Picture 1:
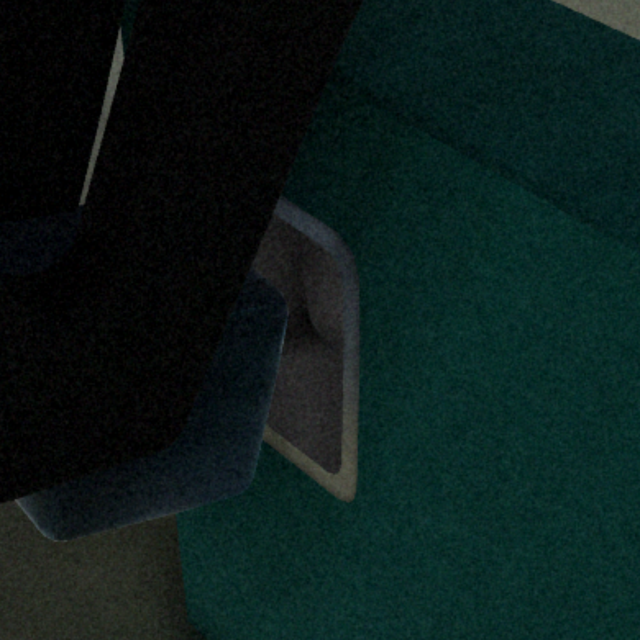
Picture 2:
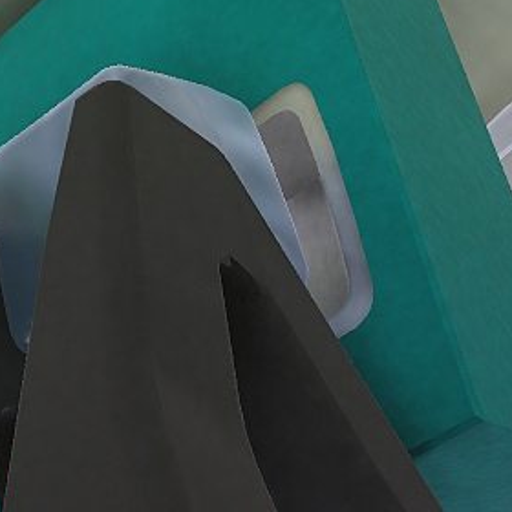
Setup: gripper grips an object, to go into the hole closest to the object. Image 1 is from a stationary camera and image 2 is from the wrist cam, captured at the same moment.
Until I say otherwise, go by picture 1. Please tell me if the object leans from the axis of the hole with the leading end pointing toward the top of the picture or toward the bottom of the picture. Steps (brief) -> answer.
Leading end at [220, 339]
10 mm back along its center line: [99, 366]
If it were straight, that would be at [102, 386]
The difference has a component of 19.9 px toward the top of the picture
At about 14.02 px/mm, that's 19.9 / 14.02 = 1.4 mm
Its rear end leans asin(1.4 / 10) = 8° that way, so its leading end points toward the bottom of the picture
=> down
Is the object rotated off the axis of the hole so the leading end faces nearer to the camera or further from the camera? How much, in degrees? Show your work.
If it were straight, the object would be seen about 65° from end-on
It's seen about 61° from end-on
Its rear end leans 65 - 61 = 4° nearer to the camera, so its leading end points further from the camera
=> further, 4°
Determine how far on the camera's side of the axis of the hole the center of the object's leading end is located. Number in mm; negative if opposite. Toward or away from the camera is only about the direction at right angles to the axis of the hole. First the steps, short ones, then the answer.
Picture 1: leading end at [220, 339], hole at [261, 319]
Picture 2: leading end at [209, 239], hole at [235, 256]
Let g be the gap along the axis, d the offset away from picture 1's camera, and s the offset downward in picture 1
s ≈ 0.2 mm
In picture 1 it looks 3.4 mm out along the axis: 0.89 g + 0.45 d = 3.4
In picture 2 it looks -0.6 mm across the axis (down is positive): -0.99 d - 0.14 s = -0.6
Solving: g = 3.5 mm, d = 0.6 mm
=> -0.6
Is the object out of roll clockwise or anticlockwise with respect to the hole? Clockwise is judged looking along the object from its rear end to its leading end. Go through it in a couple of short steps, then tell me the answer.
Across its leading end, its midline runs from [209, 435] to [231, 235]
Matched to the hole, that would run from [213, 438] to [228, 232]
So it's rolled about 3° clockwise
=> clockwise
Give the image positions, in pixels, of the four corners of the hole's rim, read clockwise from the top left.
[175, 146], [341, 258], [348, 493], [196, 369]
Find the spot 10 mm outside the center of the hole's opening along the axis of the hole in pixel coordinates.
[147, 366]
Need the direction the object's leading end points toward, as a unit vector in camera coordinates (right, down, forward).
[0.76, -0.23, 0.61]
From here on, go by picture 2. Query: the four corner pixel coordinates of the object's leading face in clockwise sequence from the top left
[109, 197], [261, 98], [323, 288], [158, 378]
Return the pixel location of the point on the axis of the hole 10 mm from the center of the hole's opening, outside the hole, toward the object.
[153, 226]
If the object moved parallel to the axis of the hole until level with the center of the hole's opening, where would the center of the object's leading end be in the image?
[237, 249]
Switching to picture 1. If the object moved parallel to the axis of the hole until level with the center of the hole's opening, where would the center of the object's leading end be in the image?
[259, 323]
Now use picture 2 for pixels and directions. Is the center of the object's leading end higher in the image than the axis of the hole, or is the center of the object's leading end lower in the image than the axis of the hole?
higher
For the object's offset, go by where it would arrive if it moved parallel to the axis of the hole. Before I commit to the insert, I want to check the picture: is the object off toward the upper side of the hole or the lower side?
It's off toward the upper side in the picture.
